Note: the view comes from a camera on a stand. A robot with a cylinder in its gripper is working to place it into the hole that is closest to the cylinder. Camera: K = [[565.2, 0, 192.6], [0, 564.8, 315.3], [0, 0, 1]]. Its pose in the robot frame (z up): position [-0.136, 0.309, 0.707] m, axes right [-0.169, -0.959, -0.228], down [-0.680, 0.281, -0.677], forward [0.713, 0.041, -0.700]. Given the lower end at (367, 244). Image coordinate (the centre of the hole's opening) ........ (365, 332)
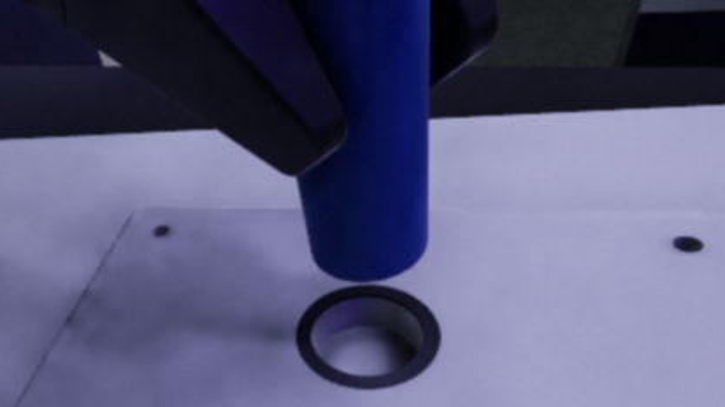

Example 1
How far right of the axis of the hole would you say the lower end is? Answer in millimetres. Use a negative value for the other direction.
1
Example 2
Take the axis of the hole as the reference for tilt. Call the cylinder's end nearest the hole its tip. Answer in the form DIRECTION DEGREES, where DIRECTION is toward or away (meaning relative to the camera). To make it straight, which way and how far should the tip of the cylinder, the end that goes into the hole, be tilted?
toward 2
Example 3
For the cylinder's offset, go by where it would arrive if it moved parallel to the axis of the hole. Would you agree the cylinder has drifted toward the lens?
No
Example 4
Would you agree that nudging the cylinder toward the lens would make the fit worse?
No
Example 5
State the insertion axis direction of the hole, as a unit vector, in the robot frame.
[0.00, 0.00, -1.00]
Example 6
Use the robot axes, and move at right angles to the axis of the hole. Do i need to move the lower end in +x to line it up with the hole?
No
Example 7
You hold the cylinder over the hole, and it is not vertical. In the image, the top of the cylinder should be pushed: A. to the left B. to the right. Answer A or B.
B
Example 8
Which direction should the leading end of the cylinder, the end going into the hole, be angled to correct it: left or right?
left
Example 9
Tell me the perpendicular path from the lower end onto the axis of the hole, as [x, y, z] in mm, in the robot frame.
[-3.3, 1.8, 0.0]
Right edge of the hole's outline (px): (423, 332)
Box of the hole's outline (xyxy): [311, 294, 423, 376]
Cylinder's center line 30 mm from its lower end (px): (347, 38)
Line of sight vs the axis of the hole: 41°
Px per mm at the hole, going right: 6.6
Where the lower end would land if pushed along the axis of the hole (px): (368, 315)
